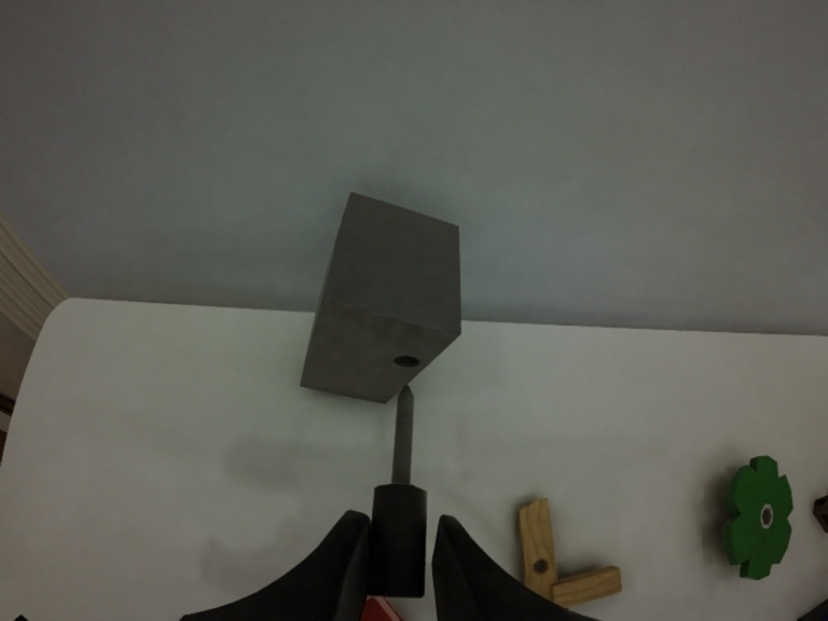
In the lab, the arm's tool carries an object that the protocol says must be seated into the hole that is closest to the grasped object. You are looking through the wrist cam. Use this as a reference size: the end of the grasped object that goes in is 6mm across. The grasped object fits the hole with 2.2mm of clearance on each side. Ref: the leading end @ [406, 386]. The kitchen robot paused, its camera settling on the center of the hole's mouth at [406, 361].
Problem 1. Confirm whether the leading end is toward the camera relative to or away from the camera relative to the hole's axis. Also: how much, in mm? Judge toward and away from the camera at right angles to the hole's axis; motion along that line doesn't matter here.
toward, 4.8 mm
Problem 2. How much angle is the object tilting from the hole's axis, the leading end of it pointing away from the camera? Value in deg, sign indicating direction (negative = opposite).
14
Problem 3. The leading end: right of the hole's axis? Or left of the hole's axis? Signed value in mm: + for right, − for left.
0.6
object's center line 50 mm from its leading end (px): [398, 520]
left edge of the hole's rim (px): [393, 360]
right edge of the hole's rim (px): [420, 362]
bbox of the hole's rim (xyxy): [393, 356, 419, 367]
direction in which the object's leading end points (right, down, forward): [0.04, -0.69, 0.72]
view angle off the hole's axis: 66 deg
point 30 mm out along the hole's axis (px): [401, 435]
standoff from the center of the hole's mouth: 12.2 mm
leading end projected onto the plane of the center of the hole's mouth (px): [408, 356]
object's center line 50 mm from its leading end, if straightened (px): [396, 524]
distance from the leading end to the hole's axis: 4.9 mm
